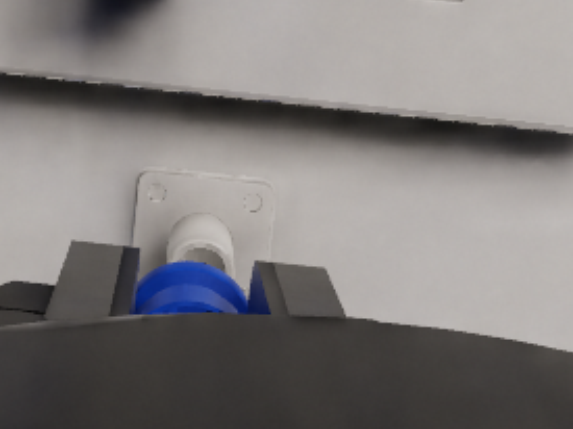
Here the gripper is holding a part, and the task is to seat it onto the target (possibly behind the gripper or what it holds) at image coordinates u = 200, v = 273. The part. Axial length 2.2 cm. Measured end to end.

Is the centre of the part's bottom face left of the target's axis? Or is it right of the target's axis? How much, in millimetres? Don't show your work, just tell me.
Left, 1.6 mm
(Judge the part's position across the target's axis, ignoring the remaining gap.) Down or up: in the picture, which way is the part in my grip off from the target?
up
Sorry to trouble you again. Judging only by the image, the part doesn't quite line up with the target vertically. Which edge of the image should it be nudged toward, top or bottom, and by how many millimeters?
Bottom, 2.8 mm
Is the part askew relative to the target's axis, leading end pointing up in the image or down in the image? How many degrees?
0°
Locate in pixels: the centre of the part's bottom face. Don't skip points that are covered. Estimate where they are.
(186, 326)
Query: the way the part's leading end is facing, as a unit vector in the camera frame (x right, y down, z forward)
[0.03, -0.06, 1.00]
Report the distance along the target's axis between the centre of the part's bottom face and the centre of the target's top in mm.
Can't tell exactly when looking along the axis: roughly 17 to 39 mm. A look from the side would settle it.
